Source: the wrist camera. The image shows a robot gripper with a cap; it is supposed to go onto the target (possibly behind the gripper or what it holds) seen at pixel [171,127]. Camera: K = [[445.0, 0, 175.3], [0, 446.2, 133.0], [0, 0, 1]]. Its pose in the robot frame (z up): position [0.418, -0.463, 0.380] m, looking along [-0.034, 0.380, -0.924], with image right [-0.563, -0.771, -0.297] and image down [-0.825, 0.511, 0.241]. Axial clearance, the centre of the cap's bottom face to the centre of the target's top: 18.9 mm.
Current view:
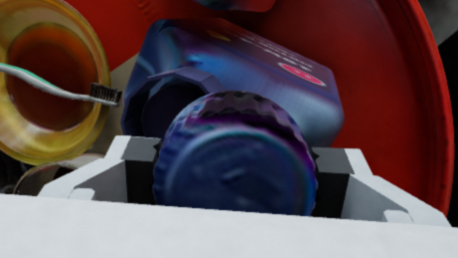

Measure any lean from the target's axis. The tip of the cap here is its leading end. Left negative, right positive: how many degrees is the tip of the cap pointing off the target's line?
-10.5°

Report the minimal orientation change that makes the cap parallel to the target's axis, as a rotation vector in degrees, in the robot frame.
[-9, 5, 0]

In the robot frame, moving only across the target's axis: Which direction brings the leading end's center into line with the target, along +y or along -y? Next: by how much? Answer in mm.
+y, 19 mm

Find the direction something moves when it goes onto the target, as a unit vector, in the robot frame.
[0.00, 0.00, -1.00]

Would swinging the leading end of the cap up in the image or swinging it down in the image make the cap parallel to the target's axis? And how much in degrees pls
Up, 1.3 degrees

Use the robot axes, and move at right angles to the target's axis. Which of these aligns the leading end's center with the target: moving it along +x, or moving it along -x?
+x

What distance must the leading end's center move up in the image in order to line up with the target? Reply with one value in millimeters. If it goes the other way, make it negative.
5

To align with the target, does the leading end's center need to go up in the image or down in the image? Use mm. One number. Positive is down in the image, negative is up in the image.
-5

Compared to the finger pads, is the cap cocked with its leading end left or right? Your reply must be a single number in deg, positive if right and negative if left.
-0.1

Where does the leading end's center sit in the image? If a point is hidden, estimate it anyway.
x=232, y=162

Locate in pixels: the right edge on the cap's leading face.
x=307, y=165

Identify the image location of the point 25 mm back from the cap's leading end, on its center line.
x=233, y=189

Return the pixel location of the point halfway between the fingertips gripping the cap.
x=233, y=159

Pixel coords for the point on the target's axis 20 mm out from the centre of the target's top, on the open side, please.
x=153, y=141

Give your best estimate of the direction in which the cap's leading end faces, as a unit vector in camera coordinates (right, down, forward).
[0.12, -0.23, 0.97]

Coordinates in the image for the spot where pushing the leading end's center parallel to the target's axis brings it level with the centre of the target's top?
x=241, y=147

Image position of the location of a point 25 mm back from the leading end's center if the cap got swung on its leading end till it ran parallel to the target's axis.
x=216, y=189
